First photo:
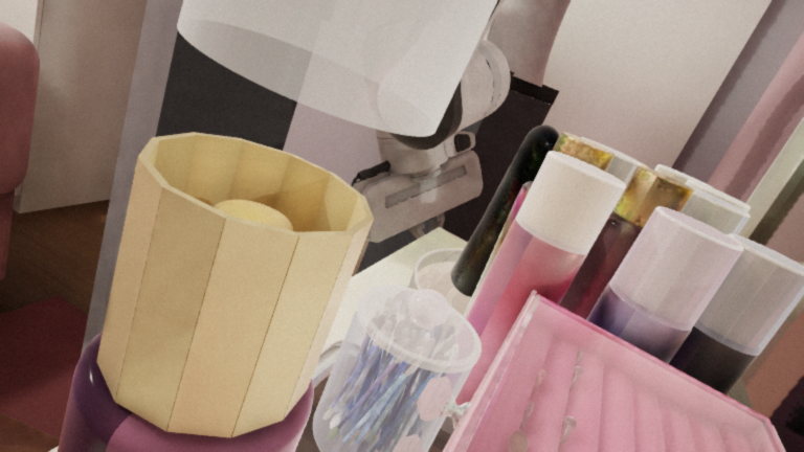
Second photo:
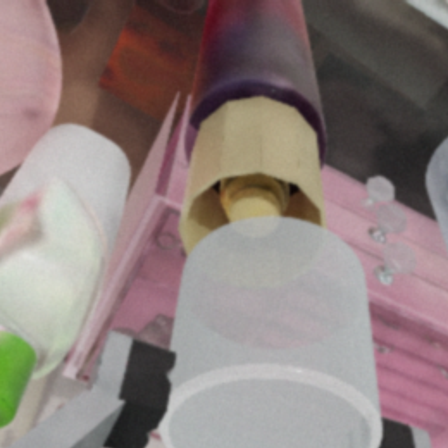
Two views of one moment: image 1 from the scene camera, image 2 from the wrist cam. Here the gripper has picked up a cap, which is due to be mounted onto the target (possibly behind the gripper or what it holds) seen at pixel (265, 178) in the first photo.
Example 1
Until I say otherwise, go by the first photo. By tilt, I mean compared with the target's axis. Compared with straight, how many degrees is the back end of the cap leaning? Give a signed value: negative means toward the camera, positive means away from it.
-2°
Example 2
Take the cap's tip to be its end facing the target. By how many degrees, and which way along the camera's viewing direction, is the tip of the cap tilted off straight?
2° away from the camera
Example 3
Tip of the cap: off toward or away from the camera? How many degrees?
Away, 2°
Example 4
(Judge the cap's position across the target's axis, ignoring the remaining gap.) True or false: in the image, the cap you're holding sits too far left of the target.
False
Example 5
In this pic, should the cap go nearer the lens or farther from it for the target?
Nearer
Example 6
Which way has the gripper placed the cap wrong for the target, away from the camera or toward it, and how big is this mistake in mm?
Away from the camera, 5.3 mm.
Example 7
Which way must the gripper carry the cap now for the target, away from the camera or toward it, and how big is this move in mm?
Toward the camera, 5.3 mm.
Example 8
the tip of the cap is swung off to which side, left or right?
left
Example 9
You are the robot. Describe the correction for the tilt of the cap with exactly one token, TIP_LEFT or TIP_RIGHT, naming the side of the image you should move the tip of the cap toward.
TIP_RIGHT
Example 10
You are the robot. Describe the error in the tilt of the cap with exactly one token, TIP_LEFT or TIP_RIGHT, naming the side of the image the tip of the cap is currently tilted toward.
TIP_LEFT
